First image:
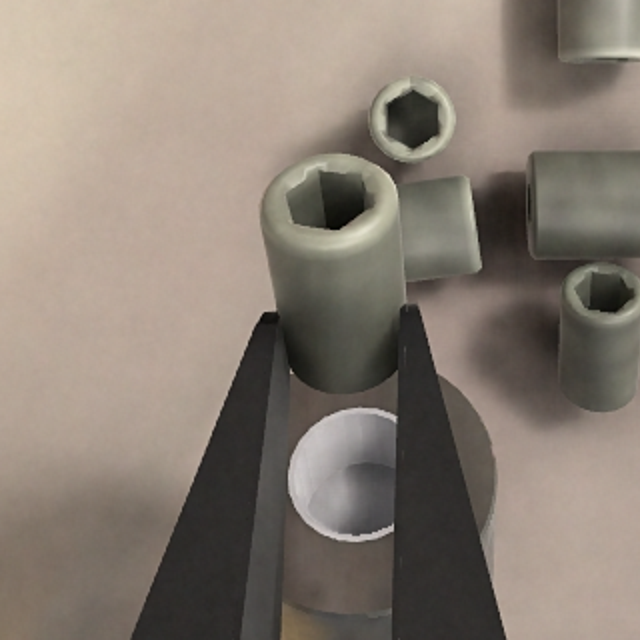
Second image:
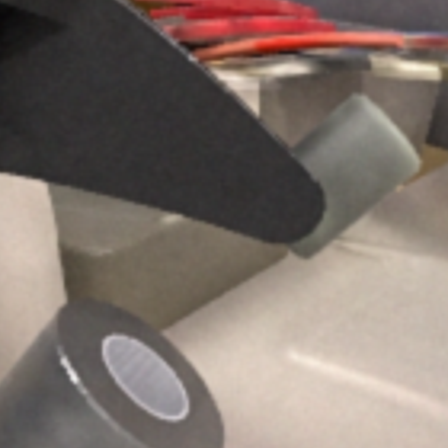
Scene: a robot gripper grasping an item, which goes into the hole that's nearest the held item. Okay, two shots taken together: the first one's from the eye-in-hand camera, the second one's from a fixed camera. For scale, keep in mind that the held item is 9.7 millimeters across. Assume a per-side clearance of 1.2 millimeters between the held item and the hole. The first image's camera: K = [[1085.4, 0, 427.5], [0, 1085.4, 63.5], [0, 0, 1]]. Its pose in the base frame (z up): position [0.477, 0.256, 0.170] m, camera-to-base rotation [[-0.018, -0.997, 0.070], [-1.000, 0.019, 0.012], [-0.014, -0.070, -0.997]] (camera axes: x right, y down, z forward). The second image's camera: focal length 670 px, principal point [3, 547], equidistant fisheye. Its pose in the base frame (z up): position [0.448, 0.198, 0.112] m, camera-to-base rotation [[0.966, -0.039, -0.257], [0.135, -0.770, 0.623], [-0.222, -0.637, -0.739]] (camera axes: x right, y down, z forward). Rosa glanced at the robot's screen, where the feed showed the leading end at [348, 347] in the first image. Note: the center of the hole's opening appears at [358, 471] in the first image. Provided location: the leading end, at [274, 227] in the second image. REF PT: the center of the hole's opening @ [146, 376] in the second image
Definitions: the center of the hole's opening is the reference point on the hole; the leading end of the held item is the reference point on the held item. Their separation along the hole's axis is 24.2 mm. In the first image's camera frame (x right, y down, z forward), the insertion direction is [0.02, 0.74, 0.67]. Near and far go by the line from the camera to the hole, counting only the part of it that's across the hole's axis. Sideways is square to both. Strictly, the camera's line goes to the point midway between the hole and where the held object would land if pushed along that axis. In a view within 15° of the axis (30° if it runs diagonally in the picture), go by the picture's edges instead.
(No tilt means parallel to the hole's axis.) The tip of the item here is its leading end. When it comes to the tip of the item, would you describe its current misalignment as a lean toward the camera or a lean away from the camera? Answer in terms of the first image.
Toward

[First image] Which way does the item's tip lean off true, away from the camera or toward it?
Toward

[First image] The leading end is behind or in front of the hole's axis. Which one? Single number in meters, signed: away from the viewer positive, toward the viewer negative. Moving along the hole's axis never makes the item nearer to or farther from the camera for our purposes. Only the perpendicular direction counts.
-0.002

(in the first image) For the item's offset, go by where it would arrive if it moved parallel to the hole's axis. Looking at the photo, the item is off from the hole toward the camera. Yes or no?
Yes

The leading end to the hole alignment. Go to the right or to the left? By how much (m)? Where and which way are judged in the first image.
0.000 m

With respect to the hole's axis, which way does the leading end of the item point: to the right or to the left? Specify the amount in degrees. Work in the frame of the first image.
0 deg

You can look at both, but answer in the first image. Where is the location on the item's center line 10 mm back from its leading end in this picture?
[336, 260]

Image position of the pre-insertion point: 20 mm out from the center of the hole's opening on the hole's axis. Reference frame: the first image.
[342, 353]

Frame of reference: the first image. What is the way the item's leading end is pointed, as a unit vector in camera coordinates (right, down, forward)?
[0.04, 0.80, 0.60]

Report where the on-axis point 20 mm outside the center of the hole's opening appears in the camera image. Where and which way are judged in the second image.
[260, 262]

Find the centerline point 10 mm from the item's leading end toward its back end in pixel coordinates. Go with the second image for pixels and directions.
[344, 167]

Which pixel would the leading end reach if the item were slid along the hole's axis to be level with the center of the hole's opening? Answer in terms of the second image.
[132, 371]

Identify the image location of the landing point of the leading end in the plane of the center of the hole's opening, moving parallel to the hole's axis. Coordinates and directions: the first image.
[366, 493]

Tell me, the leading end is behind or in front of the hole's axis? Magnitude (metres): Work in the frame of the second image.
0.002 m in front
